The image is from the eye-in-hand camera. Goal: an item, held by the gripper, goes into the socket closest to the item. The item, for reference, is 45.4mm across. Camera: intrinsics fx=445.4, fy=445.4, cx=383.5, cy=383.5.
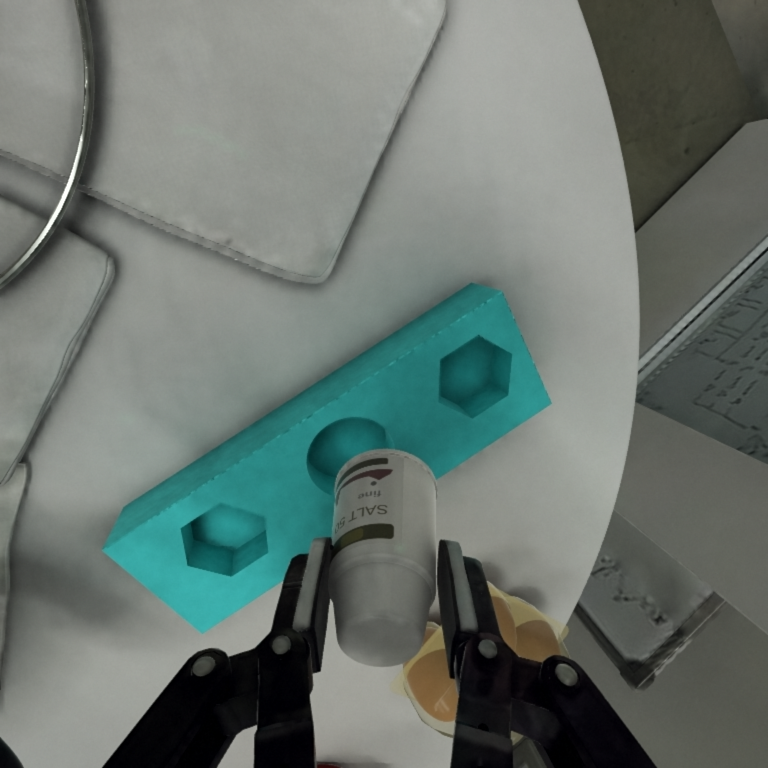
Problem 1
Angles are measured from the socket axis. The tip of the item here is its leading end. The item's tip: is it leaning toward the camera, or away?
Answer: toward

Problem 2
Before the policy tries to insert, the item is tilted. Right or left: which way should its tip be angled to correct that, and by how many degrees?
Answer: Left, 17 degrees

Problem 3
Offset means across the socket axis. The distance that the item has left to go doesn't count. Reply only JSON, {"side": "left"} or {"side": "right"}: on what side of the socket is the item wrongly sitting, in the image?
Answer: {"side": "right"}

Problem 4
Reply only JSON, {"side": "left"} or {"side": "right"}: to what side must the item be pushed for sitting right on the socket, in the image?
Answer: {"side": "left"}
